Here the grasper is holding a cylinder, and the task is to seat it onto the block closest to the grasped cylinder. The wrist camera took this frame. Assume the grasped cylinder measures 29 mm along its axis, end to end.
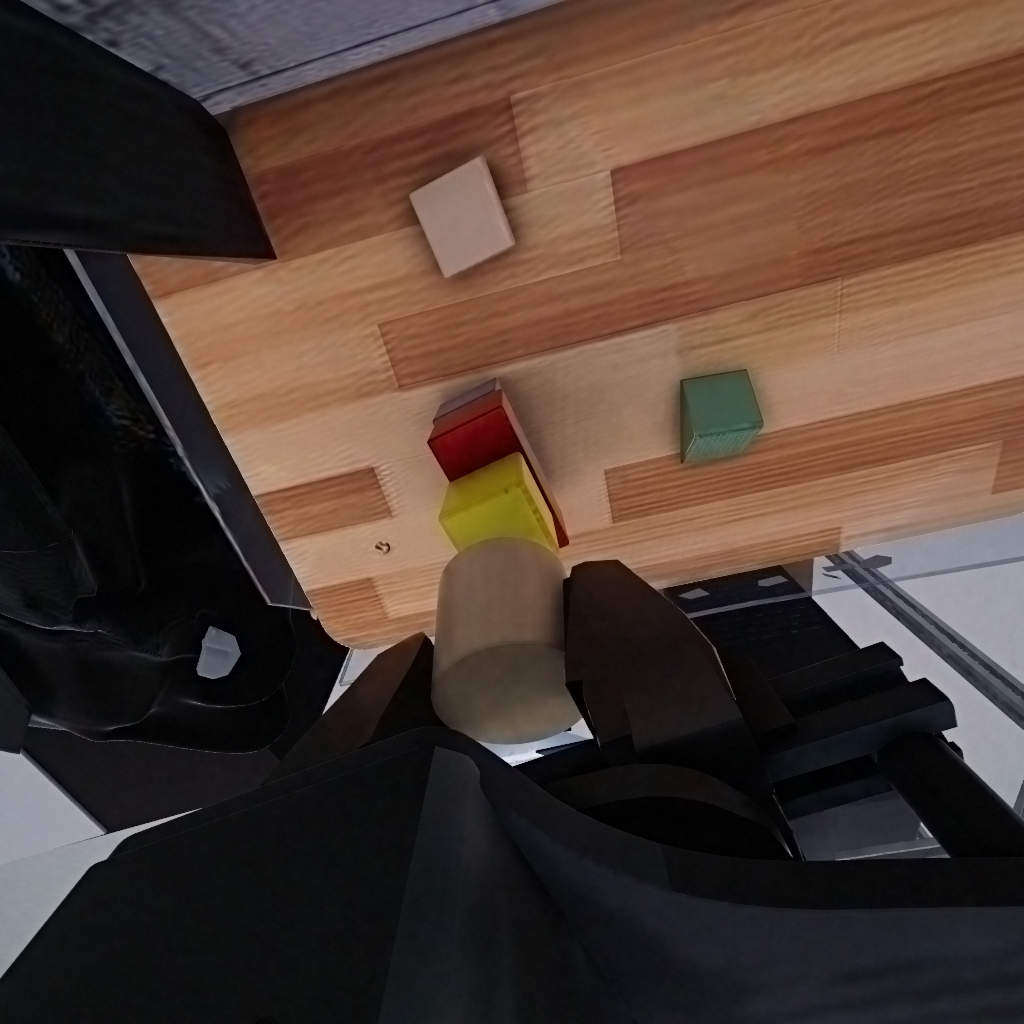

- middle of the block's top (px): [499, 539]
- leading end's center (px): [503, 588]
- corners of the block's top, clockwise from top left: [435, 520], [520, 481], [560, 557], [480, 590]
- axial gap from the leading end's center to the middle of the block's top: 39.3 mm
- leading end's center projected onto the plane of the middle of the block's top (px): [504, 511]

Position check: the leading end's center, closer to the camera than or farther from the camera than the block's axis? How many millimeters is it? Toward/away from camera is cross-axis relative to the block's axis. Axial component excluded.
closer, 9.7 mm

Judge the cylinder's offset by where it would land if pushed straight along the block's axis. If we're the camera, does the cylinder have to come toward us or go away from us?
away from us

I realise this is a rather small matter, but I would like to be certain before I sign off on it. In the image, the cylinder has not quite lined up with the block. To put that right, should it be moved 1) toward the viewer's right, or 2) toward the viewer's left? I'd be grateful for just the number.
2

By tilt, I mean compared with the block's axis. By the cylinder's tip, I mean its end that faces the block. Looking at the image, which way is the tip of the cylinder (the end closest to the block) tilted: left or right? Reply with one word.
left

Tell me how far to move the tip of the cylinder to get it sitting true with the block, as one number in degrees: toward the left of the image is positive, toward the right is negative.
-4°

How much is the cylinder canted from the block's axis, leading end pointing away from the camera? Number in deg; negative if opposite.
-6

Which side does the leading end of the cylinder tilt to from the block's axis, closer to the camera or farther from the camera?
closer
